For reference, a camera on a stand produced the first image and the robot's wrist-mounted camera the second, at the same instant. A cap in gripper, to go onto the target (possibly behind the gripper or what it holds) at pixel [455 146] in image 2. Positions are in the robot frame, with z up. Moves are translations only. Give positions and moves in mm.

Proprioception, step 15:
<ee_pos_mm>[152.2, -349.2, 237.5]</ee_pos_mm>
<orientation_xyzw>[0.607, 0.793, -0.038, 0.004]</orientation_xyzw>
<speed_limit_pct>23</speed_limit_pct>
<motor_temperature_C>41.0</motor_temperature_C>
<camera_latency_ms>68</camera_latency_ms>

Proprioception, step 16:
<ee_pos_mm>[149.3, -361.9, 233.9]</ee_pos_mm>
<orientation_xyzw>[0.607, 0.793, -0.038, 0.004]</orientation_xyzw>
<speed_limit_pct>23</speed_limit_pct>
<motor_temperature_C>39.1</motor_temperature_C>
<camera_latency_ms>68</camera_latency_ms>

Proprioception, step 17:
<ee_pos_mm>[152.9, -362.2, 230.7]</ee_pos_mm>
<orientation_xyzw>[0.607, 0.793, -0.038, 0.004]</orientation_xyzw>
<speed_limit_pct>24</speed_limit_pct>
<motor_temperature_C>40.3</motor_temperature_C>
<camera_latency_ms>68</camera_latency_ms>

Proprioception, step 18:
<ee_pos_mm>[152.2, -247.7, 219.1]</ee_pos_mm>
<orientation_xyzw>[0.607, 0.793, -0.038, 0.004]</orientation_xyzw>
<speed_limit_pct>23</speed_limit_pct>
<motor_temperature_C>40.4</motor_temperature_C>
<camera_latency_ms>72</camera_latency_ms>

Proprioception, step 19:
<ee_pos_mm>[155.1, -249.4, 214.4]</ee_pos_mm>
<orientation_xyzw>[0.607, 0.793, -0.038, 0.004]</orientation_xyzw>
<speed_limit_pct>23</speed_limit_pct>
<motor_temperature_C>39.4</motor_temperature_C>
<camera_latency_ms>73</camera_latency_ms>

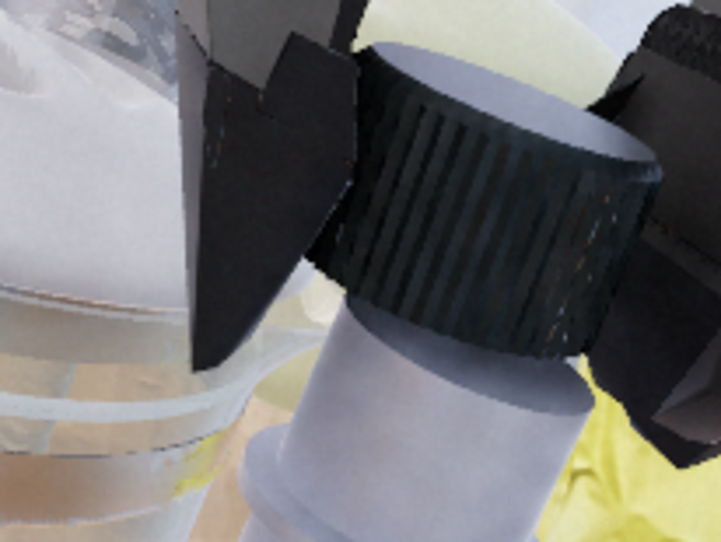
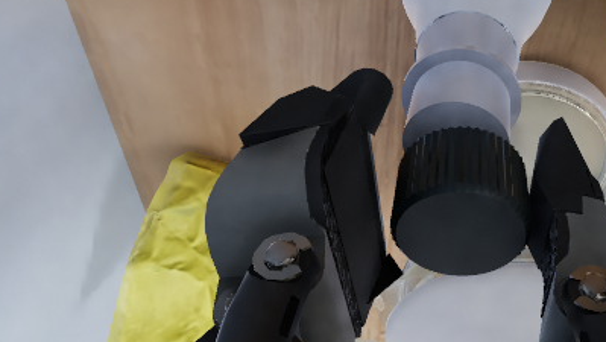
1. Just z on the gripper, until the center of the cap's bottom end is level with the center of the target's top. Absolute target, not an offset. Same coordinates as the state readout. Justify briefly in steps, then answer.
Now at [155.1, -249.4, 214.4]
Move by [0.0, 0.0, -2.8]
x: 155.1 + 0.0 = 155.1
y: -249.4 + 0.0 = -249.4
z: 214.4 - 2.8 = 211.6
Answer: [155.1, -249.4, 211.6]
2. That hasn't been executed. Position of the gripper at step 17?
[152.9, -362.2, 230.7]
